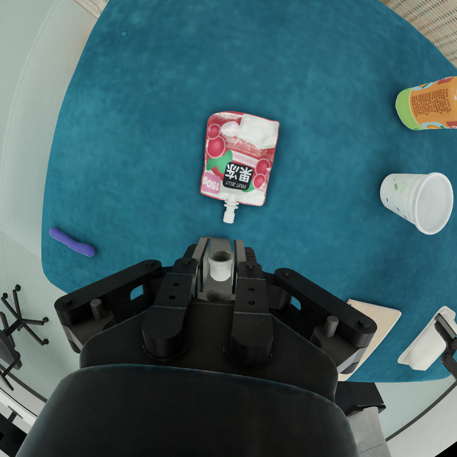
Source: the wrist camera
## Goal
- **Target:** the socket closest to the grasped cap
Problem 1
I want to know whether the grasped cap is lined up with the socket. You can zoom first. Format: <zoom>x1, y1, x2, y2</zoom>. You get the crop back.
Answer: <zoom>160, 230, 280, 350</zoom>
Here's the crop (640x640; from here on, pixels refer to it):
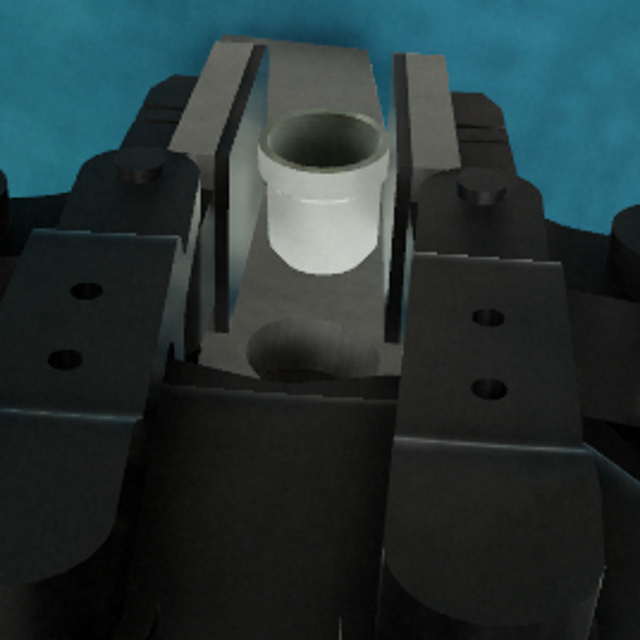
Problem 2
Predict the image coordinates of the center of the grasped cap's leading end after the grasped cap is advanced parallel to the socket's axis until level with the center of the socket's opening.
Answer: (299, 400)
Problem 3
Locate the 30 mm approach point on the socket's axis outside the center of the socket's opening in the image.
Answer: (340, 184)
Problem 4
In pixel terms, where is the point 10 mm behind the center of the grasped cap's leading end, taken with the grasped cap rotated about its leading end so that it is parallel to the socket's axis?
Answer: (332, 182)
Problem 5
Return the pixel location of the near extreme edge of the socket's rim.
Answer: (307, 397)
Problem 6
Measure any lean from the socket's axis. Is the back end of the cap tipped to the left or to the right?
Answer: left
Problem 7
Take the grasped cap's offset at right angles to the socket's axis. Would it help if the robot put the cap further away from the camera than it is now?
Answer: Yes
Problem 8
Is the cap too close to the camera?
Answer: Yes.
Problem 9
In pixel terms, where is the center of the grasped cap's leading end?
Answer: (322, 248)
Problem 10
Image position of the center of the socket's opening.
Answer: (313, 356)
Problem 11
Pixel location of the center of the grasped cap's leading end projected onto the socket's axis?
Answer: (336, 209)
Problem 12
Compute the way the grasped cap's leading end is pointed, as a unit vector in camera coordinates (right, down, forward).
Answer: [-0.03, 0.92, 0.38]
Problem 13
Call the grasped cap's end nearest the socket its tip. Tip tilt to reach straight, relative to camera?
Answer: 4° toward the camera.
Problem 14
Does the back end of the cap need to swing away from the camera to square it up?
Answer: Yes
